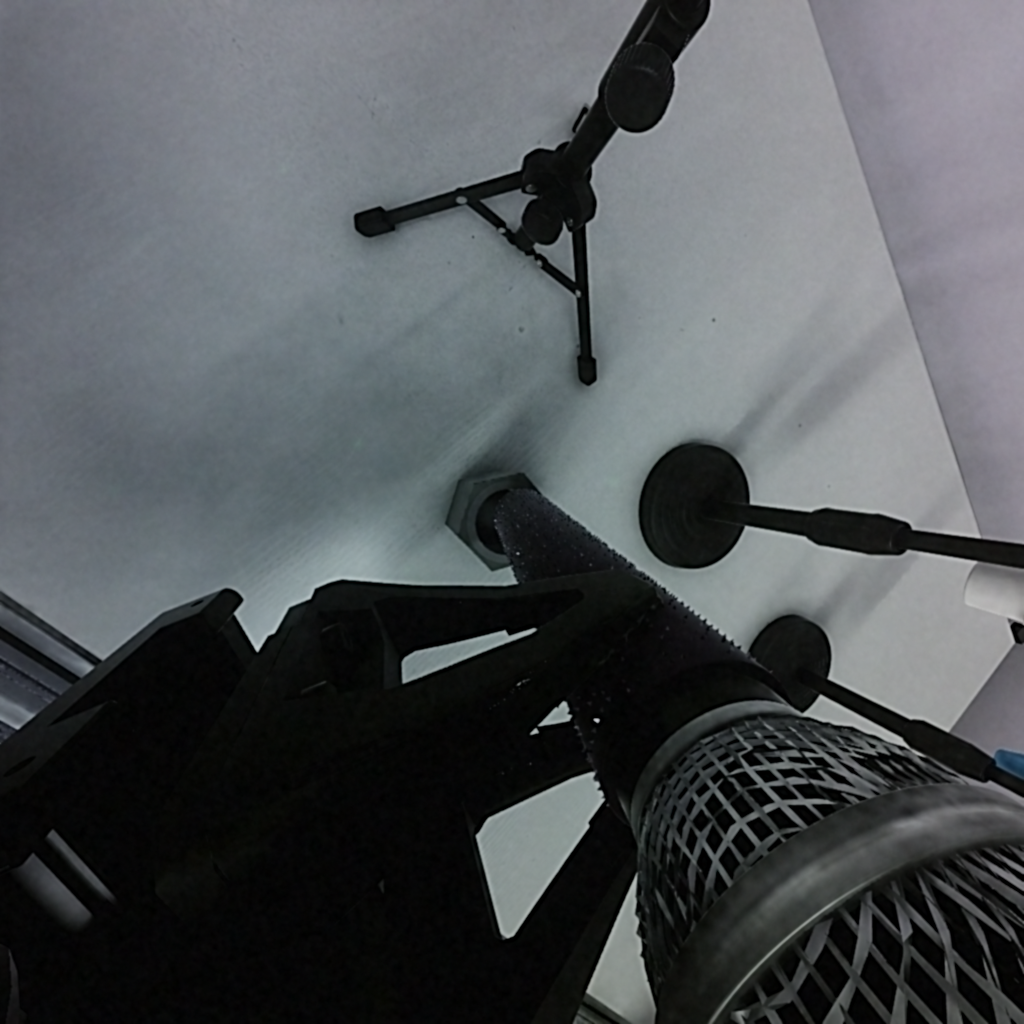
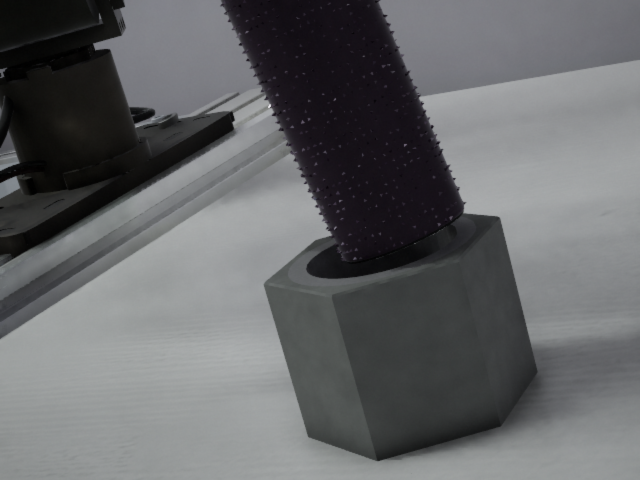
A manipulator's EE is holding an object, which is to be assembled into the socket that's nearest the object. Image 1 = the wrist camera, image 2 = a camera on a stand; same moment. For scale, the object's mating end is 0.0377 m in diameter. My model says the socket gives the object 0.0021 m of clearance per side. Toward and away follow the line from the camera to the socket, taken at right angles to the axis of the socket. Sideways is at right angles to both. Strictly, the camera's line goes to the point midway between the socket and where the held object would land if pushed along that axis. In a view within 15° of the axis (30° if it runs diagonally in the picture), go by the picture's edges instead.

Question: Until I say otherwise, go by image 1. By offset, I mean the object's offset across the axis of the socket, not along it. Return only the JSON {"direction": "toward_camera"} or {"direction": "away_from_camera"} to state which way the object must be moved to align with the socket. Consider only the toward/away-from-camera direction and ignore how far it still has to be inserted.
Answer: {"direction": "toward_camera"}

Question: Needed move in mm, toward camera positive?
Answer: 5 mm

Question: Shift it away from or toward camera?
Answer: Toward

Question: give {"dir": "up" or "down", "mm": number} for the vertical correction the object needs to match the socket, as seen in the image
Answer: {"dir": "down", "mm": 7}

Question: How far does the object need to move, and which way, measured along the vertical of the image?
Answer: 7 mm toward the bottom

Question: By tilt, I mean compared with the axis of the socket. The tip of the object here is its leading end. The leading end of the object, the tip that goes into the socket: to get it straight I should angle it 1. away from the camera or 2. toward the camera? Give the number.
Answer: 2

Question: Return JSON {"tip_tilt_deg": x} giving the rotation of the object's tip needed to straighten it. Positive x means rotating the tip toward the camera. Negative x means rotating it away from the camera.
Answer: {"tip_tilt_deg": 6}

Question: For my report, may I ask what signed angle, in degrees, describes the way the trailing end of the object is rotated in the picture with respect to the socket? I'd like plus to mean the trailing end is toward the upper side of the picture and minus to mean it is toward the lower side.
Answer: -10°

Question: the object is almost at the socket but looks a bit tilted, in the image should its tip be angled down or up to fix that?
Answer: its tip should be angled down.
